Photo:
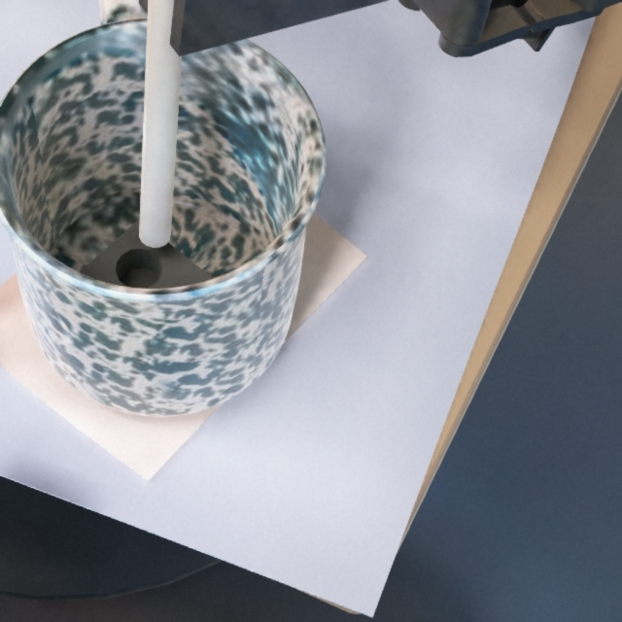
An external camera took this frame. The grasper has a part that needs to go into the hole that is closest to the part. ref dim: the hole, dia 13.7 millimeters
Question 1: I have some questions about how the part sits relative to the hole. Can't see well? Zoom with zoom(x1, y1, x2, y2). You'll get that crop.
zoom(70, 170, 230, 330)
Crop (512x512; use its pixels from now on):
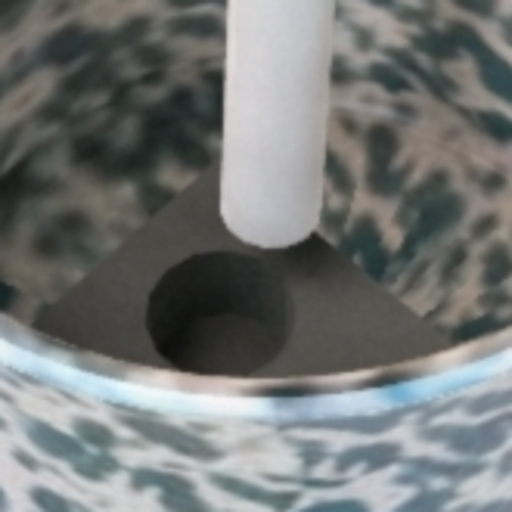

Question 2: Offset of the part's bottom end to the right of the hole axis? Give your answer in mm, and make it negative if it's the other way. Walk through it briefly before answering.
Lower end at (270, 221), hole at (220, 314)
Gap along the axis ≈ 5.1 mm
Pushed straight in, it lands at (271, 250)
Its miss has a component of 53.5 px right
Scale that way ≈ 11.0 px/mm
Offset = 53.5 / 11.0 = 4.9 mm
Final answer: 4.9

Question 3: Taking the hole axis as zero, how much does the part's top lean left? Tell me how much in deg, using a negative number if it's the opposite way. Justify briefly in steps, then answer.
Lower end at (270, 221)
20 mm back along its center line: (277, 83)
If it were straight, that would be at (266, 102)
The difference has a component of 11.7 px right
At about 11.44 px/mm, that's 11.7 / 11.44 = 1.0 mm
Its top leans asin(1.0 / 20) = 3° that way, so its lower end points left
Final answer: -3

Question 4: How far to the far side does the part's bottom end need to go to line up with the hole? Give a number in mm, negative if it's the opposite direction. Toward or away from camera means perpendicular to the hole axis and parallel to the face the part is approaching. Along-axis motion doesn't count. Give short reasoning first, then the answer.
Lower end at (270, 221), hole at (220, 314)
Gap along the axis ≈ 5.1 mm
Pushed straight in, it lands at (271, 250)
Its miss has a component of 62.6 px to the far side
Scale that way ≈ 9.43 px/mm
Offset = 62.6 / 9.43 = 6.6 mm
Final answer: -6.6

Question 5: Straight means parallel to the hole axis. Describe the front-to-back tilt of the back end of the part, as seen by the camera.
Leaning away from the camera

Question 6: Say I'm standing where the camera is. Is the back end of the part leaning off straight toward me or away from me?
Away

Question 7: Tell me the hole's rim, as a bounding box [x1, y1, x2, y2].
[145, 251, 294, 379]

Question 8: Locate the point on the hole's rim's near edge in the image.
(223, 380)

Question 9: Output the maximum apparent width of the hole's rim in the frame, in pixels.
149 px

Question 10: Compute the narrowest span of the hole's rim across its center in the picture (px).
127 px

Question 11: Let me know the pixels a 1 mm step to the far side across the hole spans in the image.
9.5

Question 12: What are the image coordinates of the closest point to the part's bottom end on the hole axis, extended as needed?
(219, 286)
